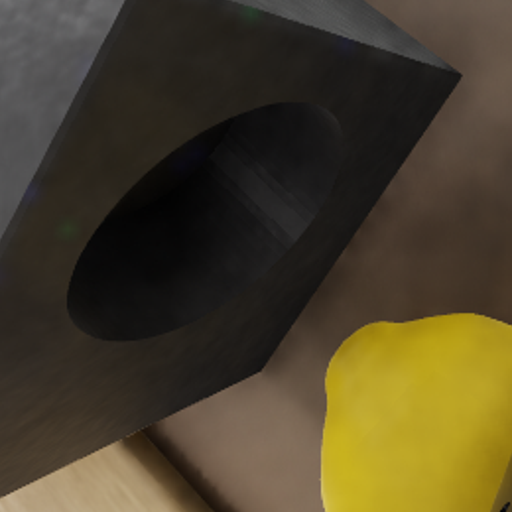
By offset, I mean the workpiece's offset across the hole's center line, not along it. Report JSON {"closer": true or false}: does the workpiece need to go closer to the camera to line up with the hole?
{"closer": true}

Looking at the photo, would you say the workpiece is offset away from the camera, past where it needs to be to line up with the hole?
Yes

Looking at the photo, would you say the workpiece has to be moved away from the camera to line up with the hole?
No

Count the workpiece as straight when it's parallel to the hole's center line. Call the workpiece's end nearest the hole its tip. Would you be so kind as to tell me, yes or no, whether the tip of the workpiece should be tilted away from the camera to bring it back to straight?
Yes

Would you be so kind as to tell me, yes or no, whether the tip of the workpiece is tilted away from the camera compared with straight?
No
